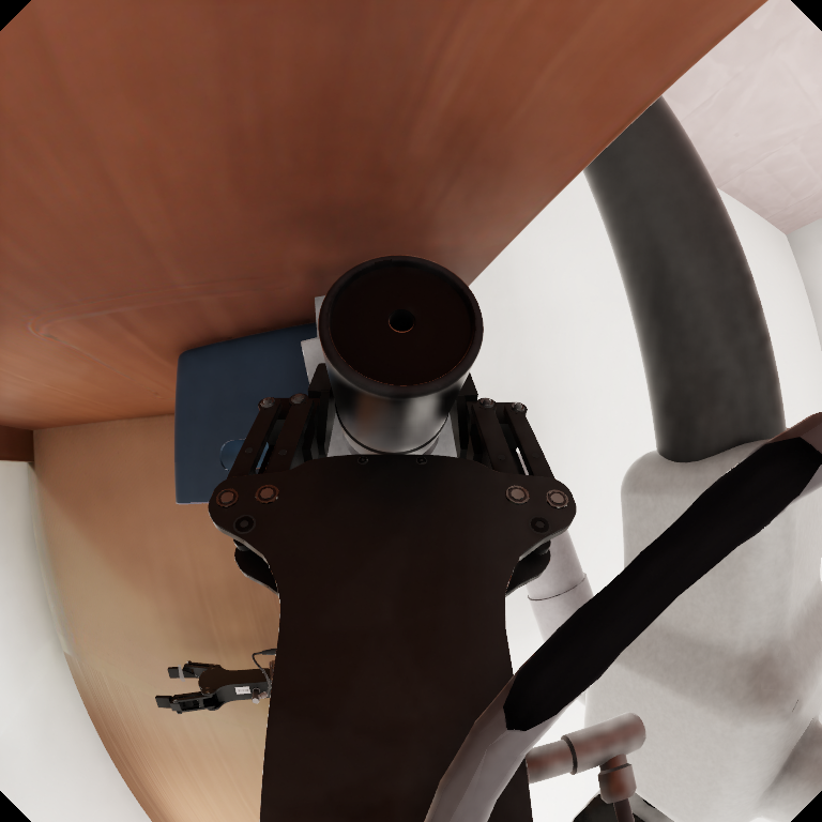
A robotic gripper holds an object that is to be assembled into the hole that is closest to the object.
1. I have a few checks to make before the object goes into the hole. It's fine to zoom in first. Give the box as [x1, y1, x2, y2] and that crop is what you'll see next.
[230, 270, 580, 620]
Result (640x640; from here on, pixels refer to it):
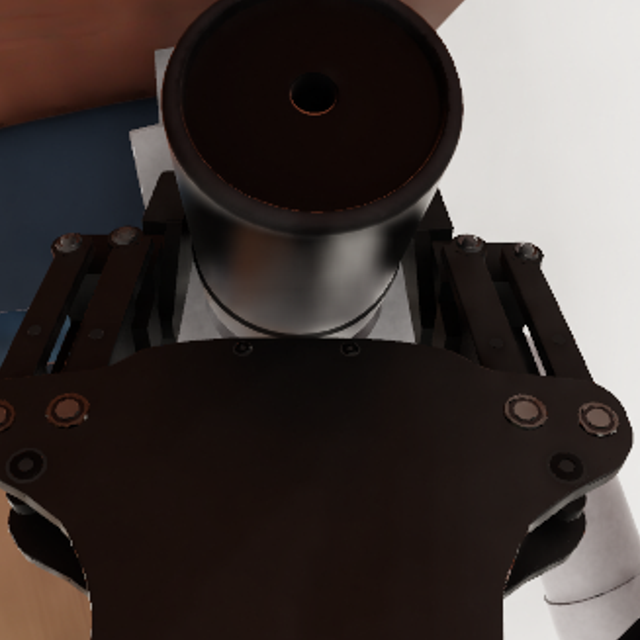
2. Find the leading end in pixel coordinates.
(294, 261)
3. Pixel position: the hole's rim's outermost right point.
(386, 283)
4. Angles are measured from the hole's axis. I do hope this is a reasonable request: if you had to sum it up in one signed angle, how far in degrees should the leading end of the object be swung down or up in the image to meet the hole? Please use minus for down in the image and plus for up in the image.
+25.0°
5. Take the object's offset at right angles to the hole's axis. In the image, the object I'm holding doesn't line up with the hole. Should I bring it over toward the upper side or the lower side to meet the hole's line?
lower
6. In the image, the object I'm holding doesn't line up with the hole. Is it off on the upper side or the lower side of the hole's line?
upper
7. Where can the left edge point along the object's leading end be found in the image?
(199, 260)
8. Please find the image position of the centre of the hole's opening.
(294, 283)
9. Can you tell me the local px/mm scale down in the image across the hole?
4.1
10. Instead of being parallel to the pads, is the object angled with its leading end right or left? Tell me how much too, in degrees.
0.5° left
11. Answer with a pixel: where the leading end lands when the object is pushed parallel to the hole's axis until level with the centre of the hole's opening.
(295, 256)
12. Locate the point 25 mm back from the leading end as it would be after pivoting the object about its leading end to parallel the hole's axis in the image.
(291, 278)
